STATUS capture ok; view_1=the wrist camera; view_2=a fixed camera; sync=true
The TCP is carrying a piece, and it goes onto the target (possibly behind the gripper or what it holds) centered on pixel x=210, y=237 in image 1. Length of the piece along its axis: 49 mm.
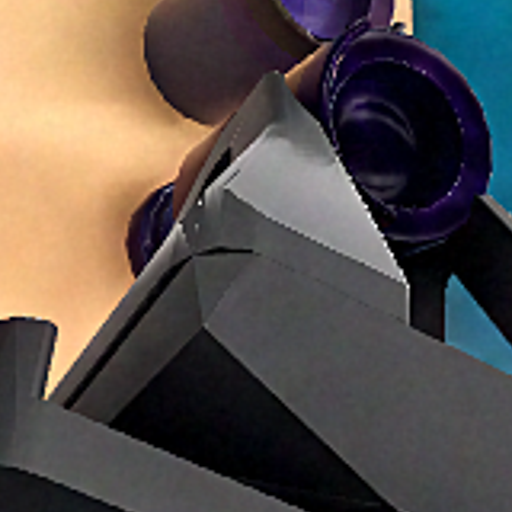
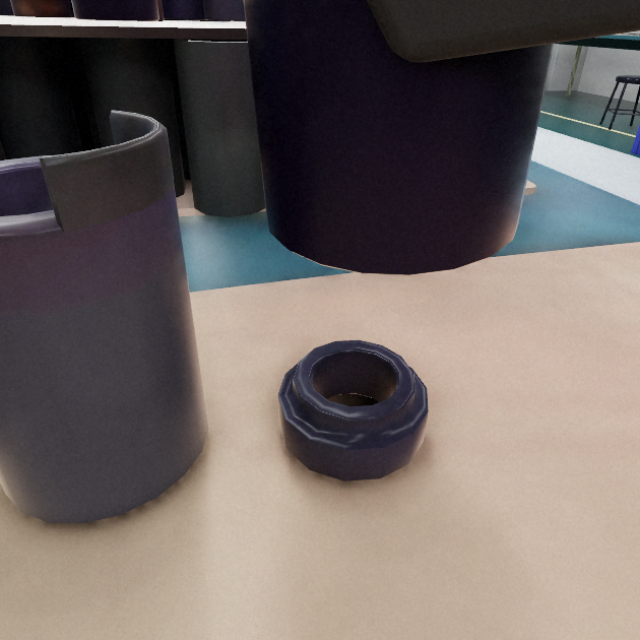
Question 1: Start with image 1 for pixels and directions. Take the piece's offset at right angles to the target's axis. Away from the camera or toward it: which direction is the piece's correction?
Away from the camera.
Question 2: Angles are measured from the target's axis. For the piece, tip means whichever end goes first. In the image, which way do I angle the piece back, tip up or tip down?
Tip up
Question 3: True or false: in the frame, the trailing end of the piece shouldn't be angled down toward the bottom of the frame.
False
